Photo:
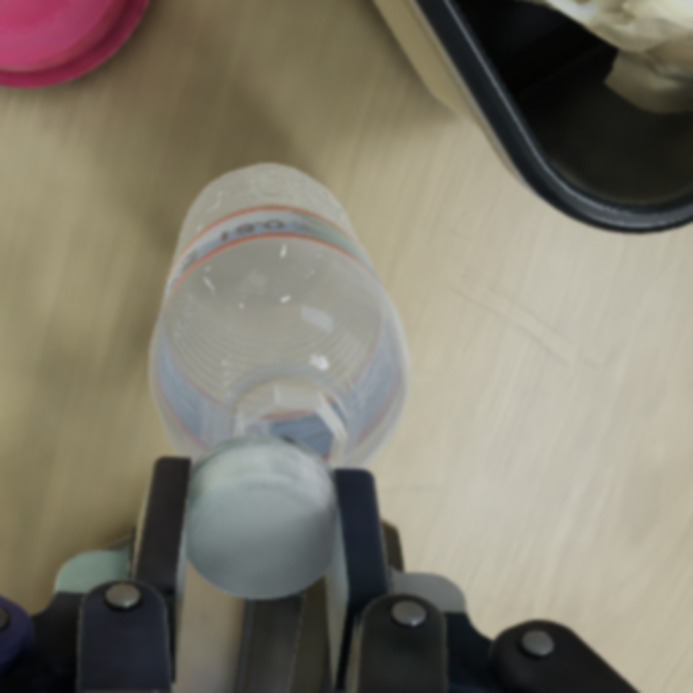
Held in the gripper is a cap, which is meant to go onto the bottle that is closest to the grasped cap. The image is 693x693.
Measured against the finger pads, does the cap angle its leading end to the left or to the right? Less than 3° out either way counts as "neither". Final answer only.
neither

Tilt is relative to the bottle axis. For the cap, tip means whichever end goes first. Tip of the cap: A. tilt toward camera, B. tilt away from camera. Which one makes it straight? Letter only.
B

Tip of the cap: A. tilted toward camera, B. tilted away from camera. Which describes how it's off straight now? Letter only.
A

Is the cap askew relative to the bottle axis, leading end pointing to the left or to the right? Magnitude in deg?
2° right

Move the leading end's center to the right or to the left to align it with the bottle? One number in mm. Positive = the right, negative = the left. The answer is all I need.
6.0

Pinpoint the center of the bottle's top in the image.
(289, 453)

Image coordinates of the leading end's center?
(261, 500)

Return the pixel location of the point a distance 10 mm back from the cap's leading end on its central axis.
(261, 533)

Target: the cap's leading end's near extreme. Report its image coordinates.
(254, 432)

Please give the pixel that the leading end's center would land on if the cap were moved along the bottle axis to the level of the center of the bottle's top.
(258, 454)

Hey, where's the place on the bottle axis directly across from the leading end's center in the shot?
(294, 498)

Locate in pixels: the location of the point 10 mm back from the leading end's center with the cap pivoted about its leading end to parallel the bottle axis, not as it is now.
(262, 527)
